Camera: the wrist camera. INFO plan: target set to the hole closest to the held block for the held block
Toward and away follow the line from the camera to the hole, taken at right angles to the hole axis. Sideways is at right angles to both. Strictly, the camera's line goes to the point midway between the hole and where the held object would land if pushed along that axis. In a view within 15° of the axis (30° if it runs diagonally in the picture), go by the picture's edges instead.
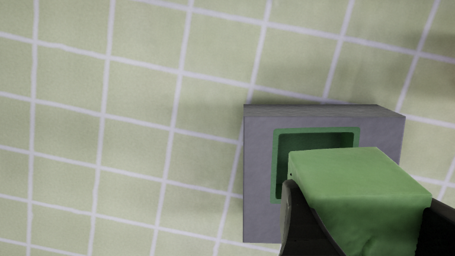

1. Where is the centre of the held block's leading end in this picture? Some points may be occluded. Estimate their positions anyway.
(329, 187)
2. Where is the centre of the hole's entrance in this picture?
(313, 166)
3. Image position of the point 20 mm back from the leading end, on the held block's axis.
(348, 215)
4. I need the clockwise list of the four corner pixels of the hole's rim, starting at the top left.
(277, 131), (354, 132), (347, 200), (275, 198)
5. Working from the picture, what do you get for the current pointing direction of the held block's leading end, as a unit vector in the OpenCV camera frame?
[0.00, -0.29, 0.96]
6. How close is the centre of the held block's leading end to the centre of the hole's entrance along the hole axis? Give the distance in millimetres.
43.1 mm
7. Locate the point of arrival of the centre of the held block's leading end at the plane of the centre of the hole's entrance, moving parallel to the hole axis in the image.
(308, 152)
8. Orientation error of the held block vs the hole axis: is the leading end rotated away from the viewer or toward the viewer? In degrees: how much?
toward, 4°
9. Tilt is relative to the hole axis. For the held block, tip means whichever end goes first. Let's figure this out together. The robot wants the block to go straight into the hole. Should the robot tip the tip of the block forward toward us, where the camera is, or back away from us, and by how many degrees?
Back away from us, 4 degrees.
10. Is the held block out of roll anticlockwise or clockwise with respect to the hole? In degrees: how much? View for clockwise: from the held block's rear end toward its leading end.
anticlockwise, 1°
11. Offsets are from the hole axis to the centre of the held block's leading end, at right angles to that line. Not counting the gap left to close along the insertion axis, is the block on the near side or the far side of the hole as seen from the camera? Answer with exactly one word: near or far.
near
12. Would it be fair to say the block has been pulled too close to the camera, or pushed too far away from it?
pulled
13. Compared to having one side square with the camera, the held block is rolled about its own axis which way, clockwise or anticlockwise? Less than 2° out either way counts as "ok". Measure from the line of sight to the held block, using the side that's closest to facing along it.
clockwise
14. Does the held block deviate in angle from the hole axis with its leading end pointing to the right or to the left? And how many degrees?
left, 2°
